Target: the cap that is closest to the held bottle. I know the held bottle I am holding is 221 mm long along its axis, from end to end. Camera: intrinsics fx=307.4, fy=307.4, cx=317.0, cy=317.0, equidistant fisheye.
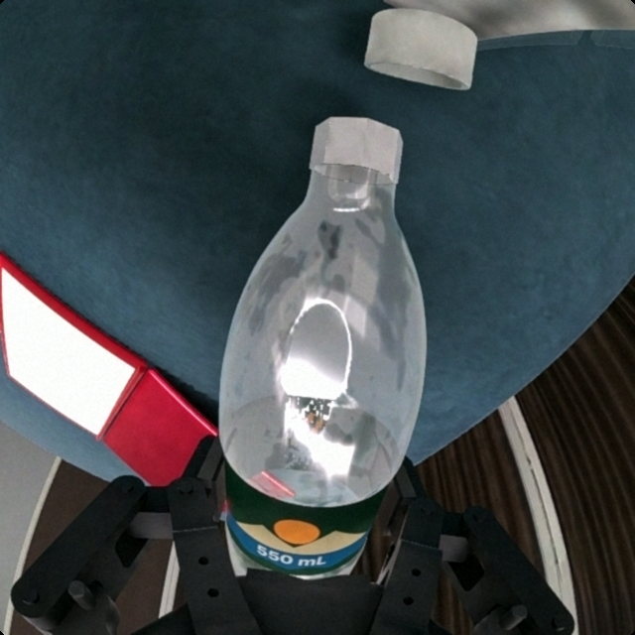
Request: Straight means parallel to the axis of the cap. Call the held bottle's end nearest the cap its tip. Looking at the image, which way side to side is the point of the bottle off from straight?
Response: Left
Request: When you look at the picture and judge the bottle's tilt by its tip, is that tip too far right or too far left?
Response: The tip is too far left.
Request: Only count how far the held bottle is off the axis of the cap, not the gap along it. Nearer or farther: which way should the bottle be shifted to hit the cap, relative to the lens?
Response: Farther
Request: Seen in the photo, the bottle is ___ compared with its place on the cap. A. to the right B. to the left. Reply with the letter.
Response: B
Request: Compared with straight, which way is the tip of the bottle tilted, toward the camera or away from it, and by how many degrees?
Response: Away from the camera, 23°
